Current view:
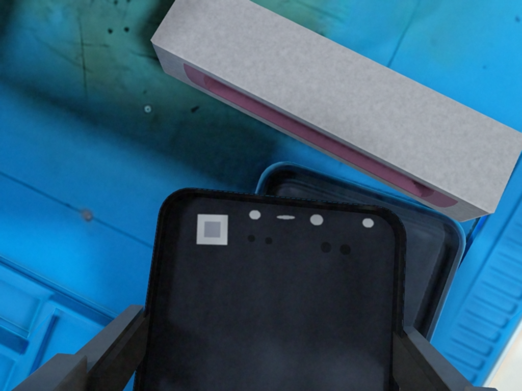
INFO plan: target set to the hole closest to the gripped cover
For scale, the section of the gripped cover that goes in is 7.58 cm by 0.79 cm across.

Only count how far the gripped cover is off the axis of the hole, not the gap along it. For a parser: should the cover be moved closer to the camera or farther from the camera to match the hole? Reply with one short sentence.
It should be moved closer to the camera.
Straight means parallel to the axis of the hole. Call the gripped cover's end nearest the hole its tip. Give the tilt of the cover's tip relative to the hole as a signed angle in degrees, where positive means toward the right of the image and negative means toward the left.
-22°
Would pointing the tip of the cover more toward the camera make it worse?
No
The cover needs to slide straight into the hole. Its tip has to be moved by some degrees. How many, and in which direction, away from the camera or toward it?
2 degrees, toward the camera.
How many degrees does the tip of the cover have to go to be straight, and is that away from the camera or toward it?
2°, toward the camera
